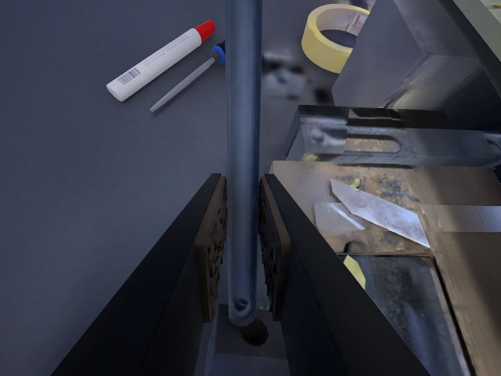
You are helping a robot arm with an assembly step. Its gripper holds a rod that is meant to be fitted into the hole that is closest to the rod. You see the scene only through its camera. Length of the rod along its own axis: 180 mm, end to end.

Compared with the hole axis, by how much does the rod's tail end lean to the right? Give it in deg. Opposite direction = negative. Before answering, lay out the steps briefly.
Leading end at (242, 313)
50 mm back along its center line: (242, 219)
If it were straight, that would be at (268, 221)
The difference has a component of 24.3 px to the left
At about 2.18 px/mm, that's 24.3 / 2.18 = 11.1 mm
Its tail end leans asin(11.1 / 50) = 13° that way, so its leading end points to the right
Final answer: -13

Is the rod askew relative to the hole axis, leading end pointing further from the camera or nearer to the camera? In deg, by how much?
5 degrees further

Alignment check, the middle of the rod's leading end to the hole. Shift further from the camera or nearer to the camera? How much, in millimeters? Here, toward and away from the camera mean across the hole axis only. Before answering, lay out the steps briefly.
Leading end at (242, 313), hole at (253, 329)
Gap along the axis ≈ 3.6 mm
Pushed straight in, it lands at (240, 319)
Its miss has a component of 4.2 px further from the camera
Scale that way ≈ 1.77 px/mm
Offset = 4.2 / 1.77 = 2.4 mm
Final answer: 2.4 mm nearer
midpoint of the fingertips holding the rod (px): (242, 201)
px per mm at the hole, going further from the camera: 1.8
